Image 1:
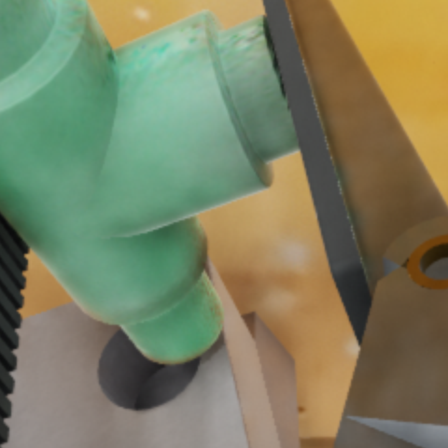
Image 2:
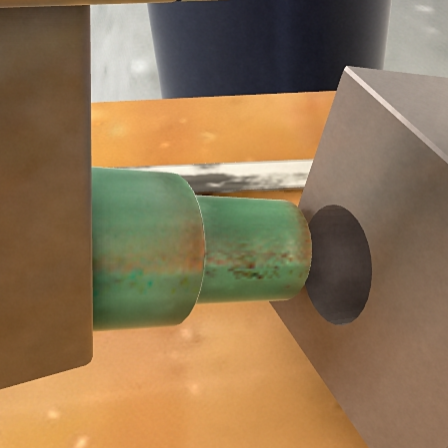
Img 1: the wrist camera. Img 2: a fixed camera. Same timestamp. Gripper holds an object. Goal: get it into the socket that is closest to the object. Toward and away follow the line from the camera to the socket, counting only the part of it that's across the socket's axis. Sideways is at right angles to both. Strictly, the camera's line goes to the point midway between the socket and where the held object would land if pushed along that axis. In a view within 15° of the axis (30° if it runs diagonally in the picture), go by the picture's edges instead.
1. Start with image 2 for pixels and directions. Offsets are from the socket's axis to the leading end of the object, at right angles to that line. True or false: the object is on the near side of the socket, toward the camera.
False
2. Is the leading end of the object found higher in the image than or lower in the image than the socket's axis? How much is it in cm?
higher, 0.4 cm
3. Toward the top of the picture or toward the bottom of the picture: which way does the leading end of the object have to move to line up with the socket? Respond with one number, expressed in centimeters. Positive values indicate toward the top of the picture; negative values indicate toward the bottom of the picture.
-0.4
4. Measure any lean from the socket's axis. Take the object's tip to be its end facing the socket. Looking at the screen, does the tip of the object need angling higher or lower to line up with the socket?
Higher
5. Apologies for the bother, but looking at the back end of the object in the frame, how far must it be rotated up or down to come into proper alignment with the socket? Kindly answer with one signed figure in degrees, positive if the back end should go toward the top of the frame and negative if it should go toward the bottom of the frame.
-3°
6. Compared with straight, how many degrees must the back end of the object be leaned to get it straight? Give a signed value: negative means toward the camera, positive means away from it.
+2°
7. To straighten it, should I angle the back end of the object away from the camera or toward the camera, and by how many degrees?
Away from the camera, 2 degrees
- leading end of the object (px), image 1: [178, 322]
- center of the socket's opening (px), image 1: [148, 360]
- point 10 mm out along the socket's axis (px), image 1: [130, 336]
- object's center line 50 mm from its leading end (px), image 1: [77, 176]
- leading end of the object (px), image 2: [285, 250]
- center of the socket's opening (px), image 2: [334, 265]
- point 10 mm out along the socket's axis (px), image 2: [290, 268]
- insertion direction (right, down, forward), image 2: [0.79, -0.07, 0.61]
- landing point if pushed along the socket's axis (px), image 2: [307, 248]
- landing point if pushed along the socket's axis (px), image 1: [187, 335]
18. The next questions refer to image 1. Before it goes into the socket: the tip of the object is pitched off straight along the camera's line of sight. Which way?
Away from the lens
